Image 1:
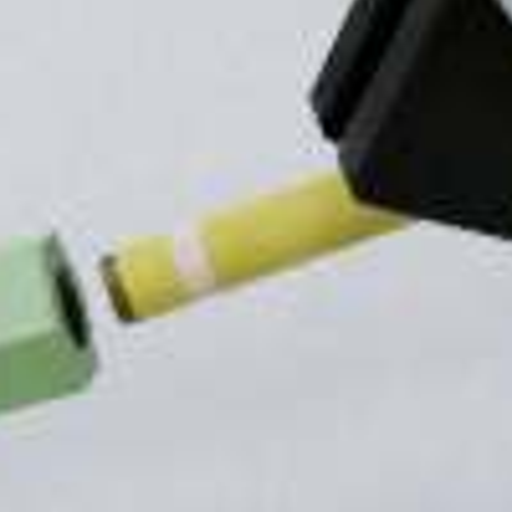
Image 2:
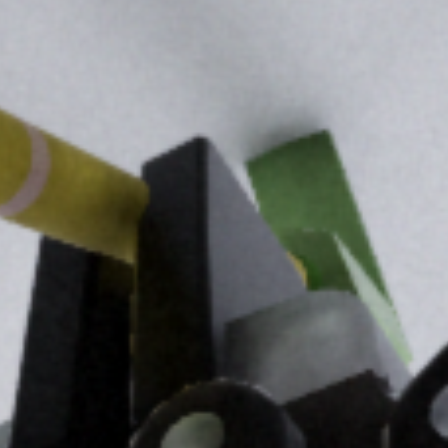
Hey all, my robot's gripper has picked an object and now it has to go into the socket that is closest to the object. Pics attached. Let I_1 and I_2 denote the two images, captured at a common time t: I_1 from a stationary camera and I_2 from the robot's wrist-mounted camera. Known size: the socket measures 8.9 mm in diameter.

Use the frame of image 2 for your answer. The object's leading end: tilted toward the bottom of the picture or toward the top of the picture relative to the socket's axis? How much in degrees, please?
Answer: Up, 2°
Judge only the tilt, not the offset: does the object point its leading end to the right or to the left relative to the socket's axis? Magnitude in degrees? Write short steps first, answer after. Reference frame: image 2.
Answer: Leading end at (279, 285)
50 mm back along its center line: (95, 206)
If it were straight, that would be at (161, 177)
The difference has a component of 67.3 px to the left
At about 10.85 px/mm, that's 67.3 / 10.85 = 6.2 mm
Its tail end leans asin(6.2 / 50) = 7° that way, so its leading end points to the right
Final answer: Right, 7°
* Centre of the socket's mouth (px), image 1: (71, 308)
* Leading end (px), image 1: (109, 293)
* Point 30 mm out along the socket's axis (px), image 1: (355, 229)
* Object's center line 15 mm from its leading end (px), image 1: (249, 242)
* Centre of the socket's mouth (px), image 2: (287, 288)
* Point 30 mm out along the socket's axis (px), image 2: (229, 234)
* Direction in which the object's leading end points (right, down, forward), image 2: [0.46, 0.15, 0.87]
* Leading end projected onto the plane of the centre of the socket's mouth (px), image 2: (286, 291)
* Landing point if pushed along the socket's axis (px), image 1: (70, 304)
